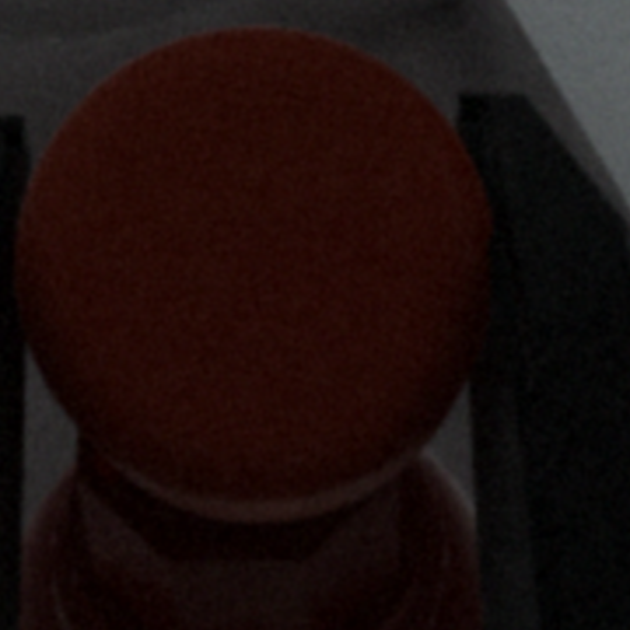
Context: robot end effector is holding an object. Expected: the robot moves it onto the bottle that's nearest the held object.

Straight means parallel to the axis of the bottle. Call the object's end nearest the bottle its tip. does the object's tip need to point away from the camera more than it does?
no
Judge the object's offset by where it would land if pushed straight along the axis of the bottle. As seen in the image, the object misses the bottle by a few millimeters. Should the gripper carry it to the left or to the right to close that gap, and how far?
To the left, 2.0 mm
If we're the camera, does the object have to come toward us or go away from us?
toward us
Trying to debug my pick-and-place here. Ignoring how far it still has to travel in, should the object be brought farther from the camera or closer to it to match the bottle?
Closer
